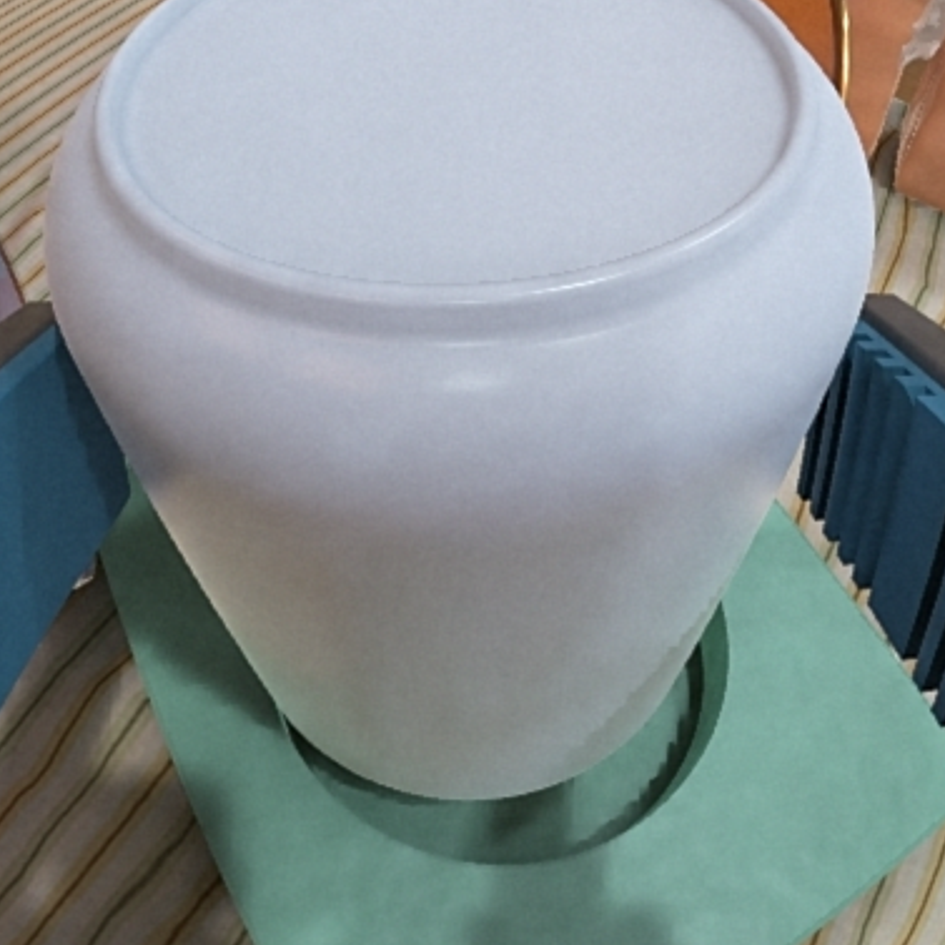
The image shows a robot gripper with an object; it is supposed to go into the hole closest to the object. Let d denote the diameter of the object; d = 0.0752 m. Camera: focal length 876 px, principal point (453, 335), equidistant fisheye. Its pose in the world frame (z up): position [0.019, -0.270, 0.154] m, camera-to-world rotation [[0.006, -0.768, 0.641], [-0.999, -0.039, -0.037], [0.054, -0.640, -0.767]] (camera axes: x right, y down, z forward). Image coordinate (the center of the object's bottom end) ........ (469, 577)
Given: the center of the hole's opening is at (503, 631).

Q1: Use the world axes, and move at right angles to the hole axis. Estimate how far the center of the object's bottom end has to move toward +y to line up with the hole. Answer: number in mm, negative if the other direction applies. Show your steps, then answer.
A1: Move to the right ≈ 7.5 mm, along [-0.22, -0.98, 0.00]
Move away from the viewer ≈ -6.8 mm, along [0.98, -0.22, 0.00]
y: 7.5 × -0.98 + -6.8 × -0.22 = -5.9 mm
Answer: -5.9

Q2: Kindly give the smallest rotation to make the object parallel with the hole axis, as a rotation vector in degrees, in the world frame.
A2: [5, -1, 0]

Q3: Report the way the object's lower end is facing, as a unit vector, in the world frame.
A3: [-0.01, -0.08, -1.00]

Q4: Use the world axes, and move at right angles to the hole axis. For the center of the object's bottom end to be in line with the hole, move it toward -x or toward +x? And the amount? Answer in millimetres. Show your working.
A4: Move to the right ≈ 7.5 mm, along [-0.22, -0.98, 0.00]
Move away from the viewer ≈ -6.8 mm, along [0.98, -0.22, 0.00]
x: 7.5 × -0.22 + -6.8 × 0.98 = -8.3 mm
Answer: -x, 8.3 mm

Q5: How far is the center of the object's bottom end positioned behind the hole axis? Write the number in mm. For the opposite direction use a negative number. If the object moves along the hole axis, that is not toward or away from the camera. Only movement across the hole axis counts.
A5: +6.8

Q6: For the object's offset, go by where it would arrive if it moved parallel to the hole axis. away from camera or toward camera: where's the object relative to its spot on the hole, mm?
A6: away from camera, 6.8 mm

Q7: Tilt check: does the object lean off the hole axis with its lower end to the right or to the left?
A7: right

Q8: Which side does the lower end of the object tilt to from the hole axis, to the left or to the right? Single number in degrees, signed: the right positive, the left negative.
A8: +5

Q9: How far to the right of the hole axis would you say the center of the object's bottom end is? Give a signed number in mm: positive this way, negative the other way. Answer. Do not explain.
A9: -7.5

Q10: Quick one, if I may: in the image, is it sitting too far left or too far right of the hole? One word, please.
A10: left
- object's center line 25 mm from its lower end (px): (466, 502)
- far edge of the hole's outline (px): (543, 441)
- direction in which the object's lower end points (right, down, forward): [0.03, 0.65, 0.76]
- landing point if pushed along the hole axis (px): (467, 585)
